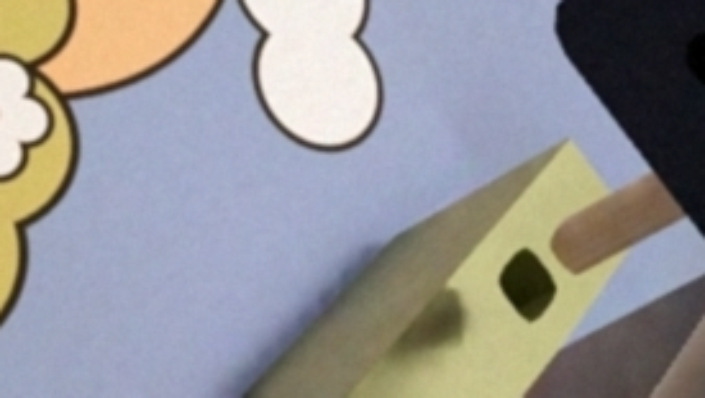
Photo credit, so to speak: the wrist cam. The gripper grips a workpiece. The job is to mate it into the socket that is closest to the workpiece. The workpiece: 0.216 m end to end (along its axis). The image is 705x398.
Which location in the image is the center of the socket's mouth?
(528, 284)

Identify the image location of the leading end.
(569, 247)

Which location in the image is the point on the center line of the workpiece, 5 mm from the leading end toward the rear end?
(597, 232)

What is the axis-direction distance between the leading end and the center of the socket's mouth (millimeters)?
17.3 mm

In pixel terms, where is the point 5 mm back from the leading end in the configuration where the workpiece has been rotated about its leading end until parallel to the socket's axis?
(600, 230)

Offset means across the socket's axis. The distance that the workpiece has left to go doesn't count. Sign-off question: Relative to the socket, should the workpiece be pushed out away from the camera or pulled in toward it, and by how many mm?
Out away from the camera, 10.6 mm

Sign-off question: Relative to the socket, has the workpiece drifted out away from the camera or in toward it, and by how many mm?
In toward the camera, 10.6 mm
